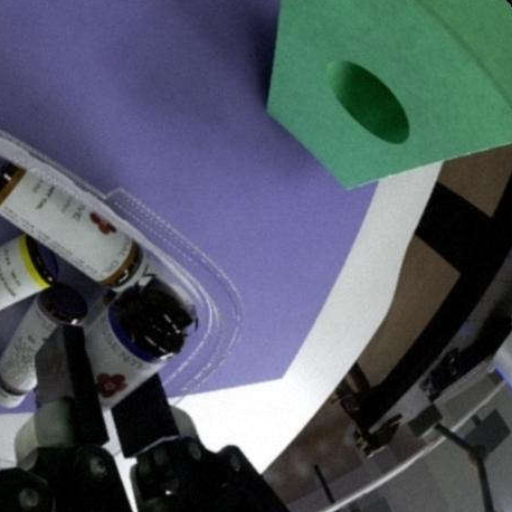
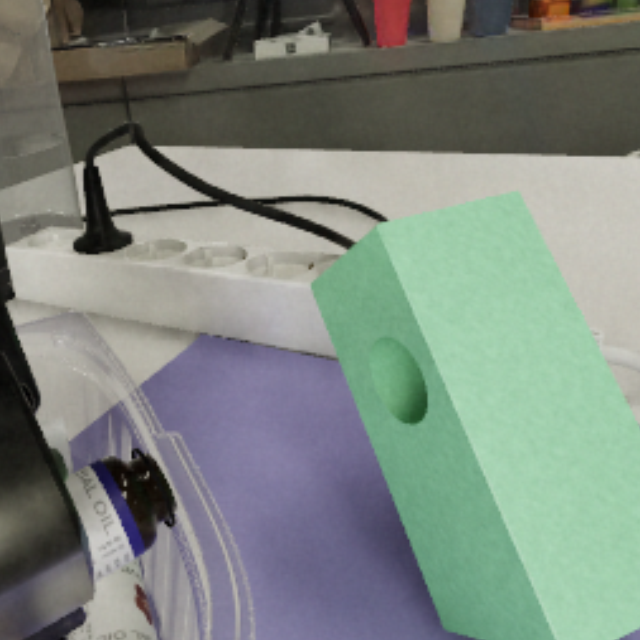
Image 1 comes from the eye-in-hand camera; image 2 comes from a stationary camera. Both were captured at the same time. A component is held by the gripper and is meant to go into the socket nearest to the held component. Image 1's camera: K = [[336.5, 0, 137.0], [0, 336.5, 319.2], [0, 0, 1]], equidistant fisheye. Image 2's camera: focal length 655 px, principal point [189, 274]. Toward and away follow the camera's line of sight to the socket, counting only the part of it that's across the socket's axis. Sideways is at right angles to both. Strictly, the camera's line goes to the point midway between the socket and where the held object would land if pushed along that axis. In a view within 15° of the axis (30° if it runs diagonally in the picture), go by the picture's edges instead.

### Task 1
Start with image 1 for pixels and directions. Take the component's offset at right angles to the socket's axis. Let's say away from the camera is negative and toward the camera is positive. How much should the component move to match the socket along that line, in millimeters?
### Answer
+5.8 mm
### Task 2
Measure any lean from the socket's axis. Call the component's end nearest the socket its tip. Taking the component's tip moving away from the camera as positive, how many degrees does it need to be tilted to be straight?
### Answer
11°
